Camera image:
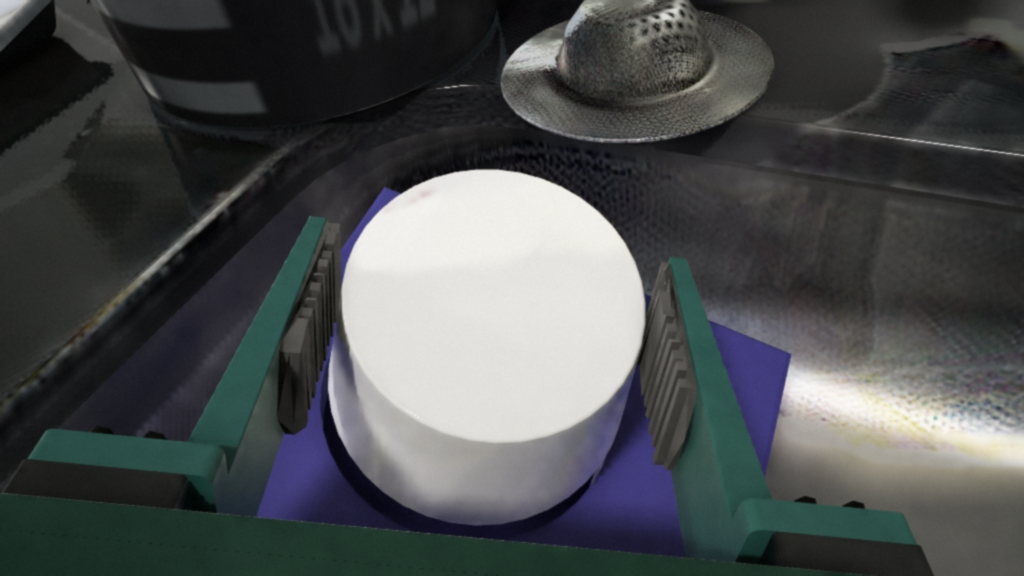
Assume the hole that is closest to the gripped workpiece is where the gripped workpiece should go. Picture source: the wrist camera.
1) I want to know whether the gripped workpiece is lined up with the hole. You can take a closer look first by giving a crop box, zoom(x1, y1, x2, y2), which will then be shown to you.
zoom(150, 16, 710, 576)
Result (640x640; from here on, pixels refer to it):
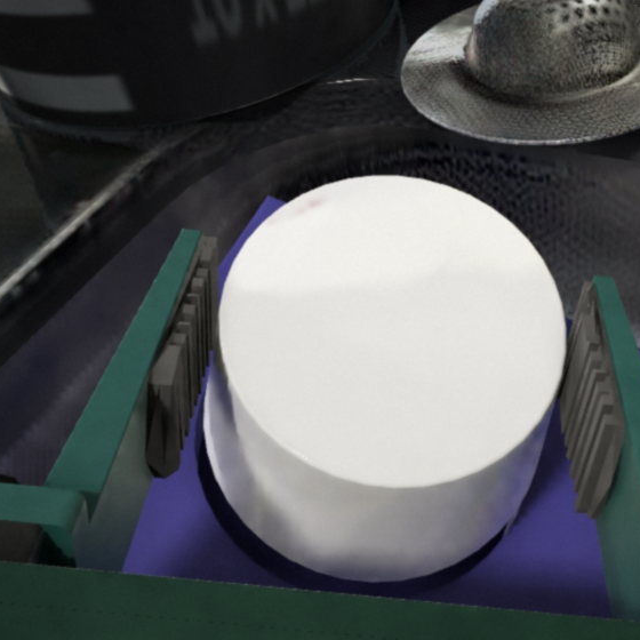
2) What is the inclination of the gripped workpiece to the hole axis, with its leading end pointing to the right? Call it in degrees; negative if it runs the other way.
1
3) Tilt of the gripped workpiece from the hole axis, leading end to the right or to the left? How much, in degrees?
Right, 1°
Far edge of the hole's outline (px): (398, 302)
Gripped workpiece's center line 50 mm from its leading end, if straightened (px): (405, 290)
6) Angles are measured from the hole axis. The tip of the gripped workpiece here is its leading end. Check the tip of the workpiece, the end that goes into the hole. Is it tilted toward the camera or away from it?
Away from it
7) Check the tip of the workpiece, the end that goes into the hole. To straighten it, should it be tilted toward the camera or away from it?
Toward the camera
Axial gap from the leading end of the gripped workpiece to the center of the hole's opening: 12.1 mm
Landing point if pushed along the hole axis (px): (370, 433)
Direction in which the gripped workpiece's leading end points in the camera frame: [-0.12, 0.46, 0.88]
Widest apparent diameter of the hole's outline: 337 px
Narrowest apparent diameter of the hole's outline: 301 px
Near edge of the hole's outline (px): (327, 597)
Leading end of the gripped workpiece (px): (376, 410)
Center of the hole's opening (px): (366, 434)
